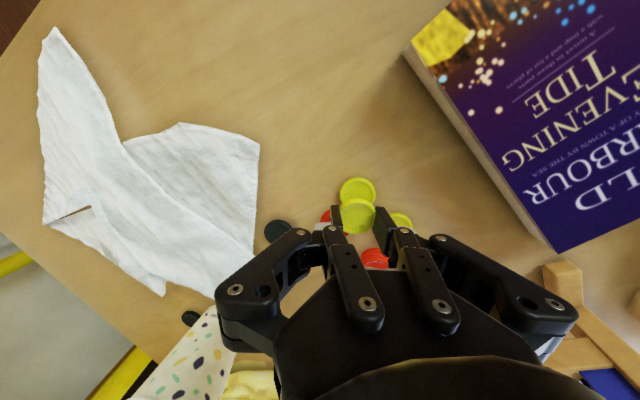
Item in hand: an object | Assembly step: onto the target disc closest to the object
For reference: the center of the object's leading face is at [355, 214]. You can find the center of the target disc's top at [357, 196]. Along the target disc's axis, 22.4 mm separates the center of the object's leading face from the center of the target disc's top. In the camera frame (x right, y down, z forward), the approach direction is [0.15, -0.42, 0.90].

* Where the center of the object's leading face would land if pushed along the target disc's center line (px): [355, 202]

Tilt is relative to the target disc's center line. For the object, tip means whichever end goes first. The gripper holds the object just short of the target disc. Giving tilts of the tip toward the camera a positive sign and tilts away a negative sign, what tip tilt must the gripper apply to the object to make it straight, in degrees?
-6°

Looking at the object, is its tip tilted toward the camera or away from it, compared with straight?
toward
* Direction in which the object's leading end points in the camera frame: [0.02, -0.51, 0.86]
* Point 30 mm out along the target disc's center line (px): [357, 211]

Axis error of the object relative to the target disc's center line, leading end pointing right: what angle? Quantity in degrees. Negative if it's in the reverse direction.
-6

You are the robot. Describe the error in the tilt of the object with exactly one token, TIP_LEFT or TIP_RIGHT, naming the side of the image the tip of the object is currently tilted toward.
TIP_LEFT
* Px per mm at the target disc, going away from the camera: 1.0
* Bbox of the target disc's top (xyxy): [339, 179, 375, 211]
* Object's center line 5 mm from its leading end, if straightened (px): [355, 217]
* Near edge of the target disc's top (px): [357, 179]
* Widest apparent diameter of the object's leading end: 40 px
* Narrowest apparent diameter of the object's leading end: 32 px

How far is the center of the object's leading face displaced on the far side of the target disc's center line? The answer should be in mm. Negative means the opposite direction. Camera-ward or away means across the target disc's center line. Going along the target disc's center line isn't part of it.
+6.7

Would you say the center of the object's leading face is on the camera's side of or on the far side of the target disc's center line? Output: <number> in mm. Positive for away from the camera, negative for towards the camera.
+6.7
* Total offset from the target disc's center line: 6.9 mm
